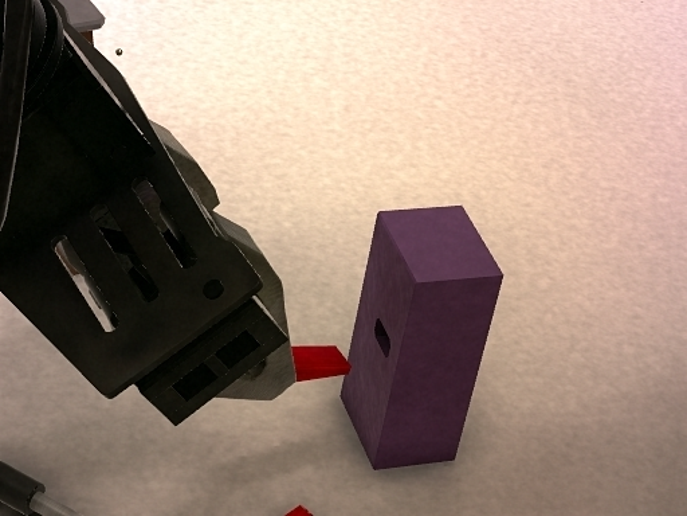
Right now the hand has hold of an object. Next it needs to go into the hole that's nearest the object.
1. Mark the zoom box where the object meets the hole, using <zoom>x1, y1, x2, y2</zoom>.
<zoom>250, 270, 400, 420</zoom>
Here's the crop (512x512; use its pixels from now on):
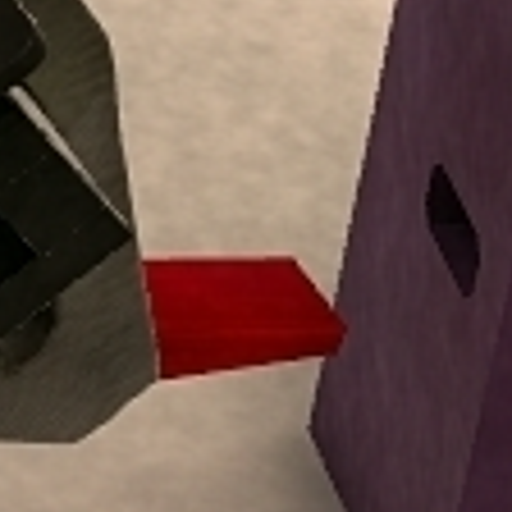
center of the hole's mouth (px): (452, 230)
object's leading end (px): (320, 305)
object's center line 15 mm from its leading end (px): (189, 316)
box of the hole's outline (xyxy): [425, 163, 480, 298]
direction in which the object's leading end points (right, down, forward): [0.82, -0.03, 0.58]
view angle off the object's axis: 55 degrees
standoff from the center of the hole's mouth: 12.4 mm
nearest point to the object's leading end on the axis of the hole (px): (329, 242)
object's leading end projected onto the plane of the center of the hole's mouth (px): (442, 293)
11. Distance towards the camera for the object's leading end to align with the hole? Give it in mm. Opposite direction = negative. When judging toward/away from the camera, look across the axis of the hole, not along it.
4.4
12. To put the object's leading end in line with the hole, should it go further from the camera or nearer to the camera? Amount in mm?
nearer, 4.4 mm
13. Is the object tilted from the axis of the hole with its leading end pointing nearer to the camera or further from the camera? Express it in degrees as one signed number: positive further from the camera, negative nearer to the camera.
16
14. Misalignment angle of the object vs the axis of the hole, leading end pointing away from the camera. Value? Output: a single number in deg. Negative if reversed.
16
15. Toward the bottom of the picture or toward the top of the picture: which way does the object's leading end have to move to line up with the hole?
up
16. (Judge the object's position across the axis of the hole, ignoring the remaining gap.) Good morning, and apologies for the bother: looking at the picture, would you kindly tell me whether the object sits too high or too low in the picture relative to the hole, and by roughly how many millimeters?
Too low, by 5.9 mm
